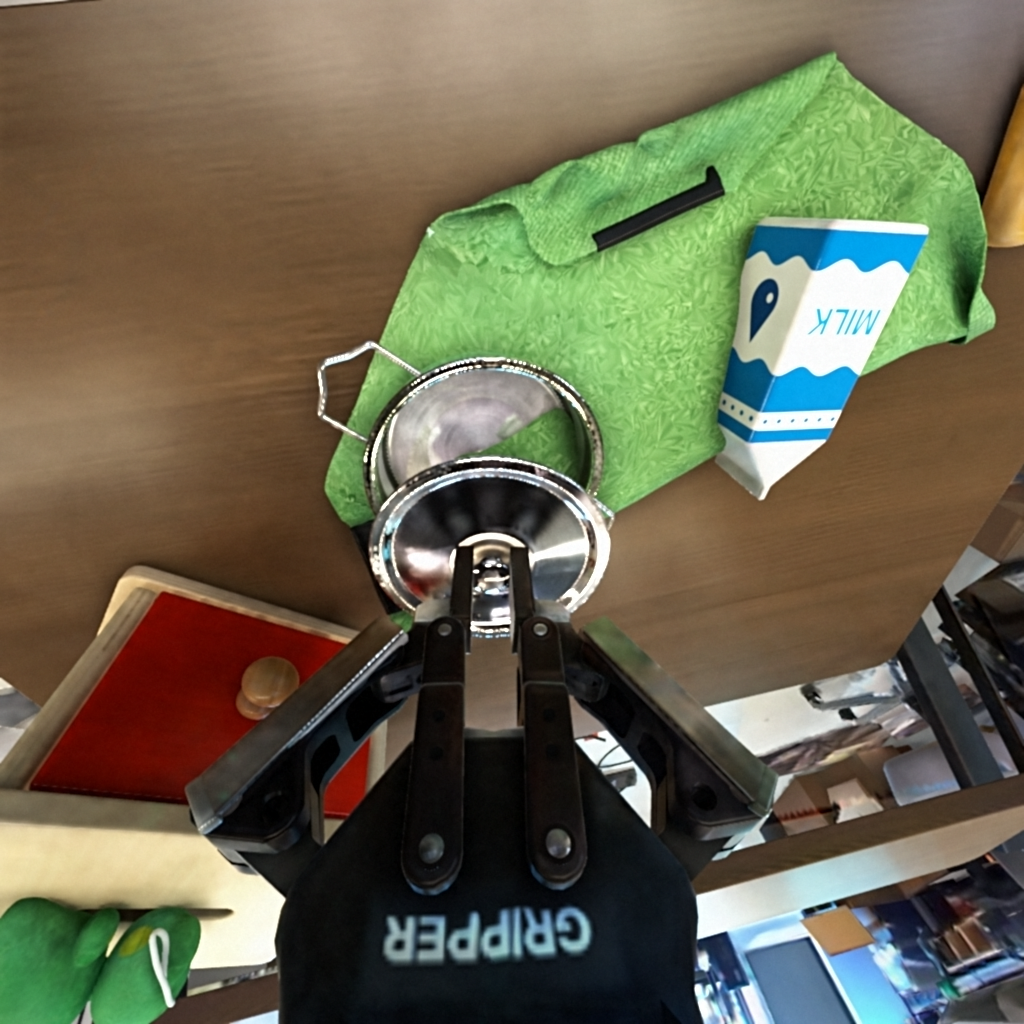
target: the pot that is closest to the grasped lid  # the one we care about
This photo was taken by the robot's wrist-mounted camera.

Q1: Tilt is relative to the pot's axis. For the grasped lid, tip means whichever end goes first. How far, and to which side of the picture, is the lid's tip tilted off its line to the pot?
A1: 8° to the right
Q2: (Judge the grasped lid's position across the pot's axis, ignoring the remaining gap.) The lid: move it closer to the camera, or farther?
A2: Closer
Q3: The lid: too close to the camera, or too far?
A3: Too far
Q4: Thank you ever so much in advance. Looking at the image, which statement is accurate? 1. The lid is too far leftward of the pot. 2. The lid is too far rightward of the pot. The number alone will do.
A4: 1
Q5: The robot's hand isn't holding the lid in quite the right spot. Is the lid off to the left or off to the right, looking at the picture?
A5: It's off to the left.
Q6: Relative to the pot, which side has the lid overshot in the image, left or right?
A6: Left
